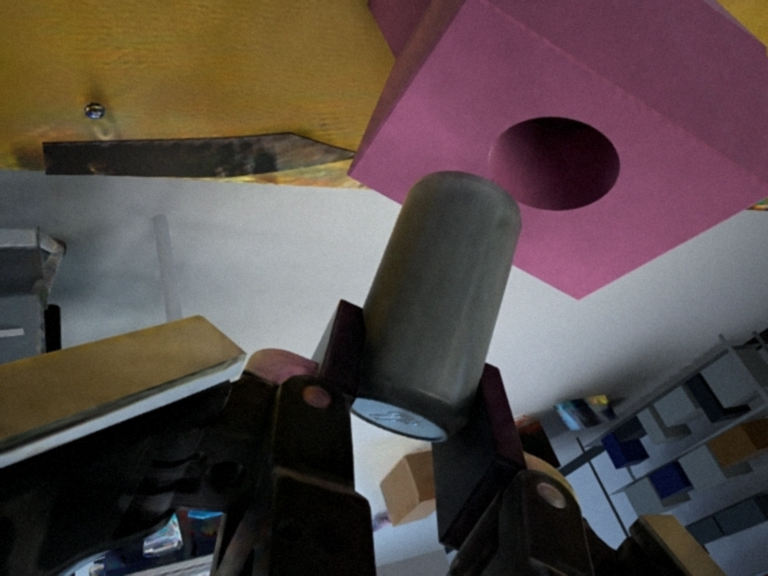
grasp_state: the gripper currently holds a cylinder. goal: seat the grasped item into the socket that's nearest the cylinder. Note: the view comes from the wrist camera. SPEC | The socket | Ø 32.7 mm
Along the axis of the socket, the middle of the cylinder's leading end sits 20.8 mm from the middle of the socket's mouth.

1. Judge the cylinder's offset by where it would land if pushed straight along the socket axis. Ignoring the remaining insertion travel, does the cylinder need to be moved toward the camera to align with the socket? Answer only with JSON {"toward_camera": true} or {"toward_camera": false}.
{"toward_camera": false}
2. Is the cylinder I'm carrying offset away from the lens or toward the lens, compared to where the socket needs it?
It's offset toward the lens.
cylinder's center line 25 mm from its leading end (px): (435, 296)
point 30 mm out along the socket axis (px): (534, 259)
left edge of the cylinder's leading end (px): (409, 193)
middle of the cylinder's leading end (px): (465, 207)
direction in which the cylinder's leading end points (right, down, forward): [0.32, -0.85, 0.42]
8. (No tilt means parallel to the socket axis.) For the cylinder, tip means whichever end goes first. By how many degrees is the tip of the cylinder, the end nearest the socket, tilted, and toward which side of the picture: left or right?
2.9° to the right
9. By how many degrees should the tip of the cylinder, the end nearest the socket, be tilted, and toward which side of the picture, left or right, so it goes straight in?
2.9° to the left
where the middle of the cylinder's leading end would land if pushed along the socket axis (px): (481, 147)
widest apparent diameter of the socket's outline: 132 px
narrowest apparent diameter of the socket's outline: 93 px
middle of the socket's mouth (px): (551, 167)
